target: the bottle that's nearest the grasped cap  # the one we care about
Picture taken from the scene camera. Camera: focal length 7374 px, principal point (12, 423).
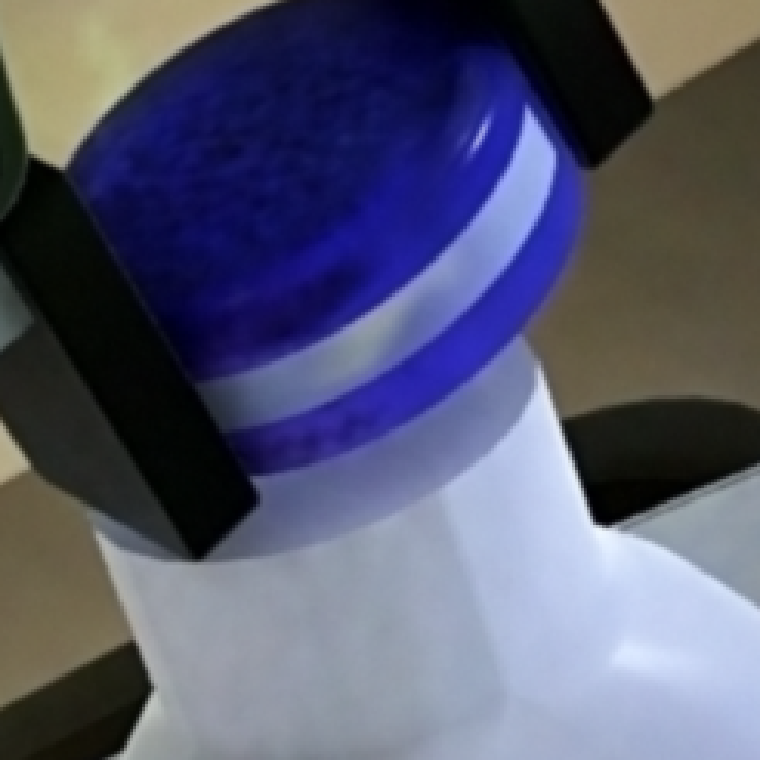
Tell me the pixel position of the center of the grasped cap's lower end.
(348, 294)
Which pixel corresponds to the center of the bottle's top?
(308, 430)
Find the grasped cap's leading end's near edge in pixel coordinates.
(406, 430)
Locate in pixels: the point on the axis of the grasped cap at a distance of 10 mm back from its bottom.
(289, 199)
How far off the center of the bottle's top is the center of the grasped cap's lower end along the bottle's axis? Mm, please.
8.2 mm
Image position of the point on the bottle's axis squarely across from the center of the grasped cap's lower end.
(275, 339)
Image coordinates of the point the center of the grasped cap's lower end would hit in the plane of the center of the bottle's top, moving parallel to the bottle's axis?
(381, 385)
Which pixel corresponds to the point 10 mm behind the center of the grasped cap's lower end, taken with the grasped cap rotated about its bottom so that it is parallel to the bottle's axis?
(308, 181)
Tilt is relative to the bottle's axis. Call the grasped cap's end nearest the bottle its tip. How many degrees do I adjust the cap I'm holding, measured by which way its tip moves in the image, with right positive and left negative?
-11°
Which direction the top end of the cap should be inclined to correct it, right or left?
It should be inclined to the right.
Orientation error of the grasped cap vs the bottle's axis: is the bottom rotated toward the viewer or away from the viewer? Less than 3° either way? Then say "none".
Away
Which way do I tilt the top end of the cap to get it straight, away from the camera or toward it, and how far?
Away from the camera, 8 degrees
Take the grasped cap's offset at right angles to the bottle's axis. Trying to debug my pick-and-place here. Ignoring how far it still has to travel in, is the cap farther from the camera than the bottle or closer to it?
Farther
